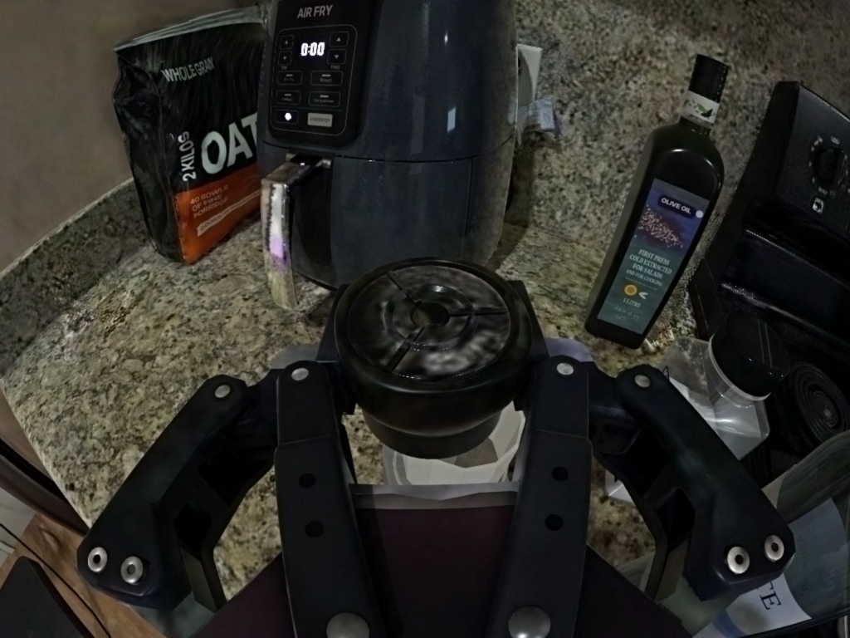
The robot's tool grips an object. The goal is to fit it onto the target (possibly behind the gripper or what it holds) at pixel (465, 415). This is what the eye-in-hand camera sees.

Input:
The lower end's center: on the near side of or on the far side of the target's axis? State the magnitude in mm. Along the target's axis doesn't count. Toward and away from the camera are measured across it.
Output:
1 mm to the far side

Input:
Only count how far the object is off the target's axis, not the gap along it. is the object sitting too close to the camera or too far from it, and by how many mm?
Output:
too far from the camera, 1 mm

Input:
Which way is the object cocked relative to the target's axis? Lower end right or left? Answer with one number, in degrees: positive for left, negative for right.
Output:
-4.4

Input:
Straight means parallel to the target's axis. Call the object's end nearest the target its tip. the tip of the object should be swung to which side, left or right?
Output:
left

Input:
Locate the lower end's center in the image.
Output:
(431, 397)

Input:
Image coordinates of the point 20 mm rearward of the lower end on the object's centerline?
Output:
(430, 359)

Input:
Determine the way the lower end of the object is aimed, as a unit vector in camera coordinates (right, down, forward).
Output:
[0.02, 0.71, 0.70]

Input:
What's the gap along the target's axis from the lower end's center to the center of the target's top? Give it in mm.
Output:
4 mm

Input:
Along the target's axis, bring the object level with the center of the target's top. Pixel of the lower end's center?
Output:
(430, 404)
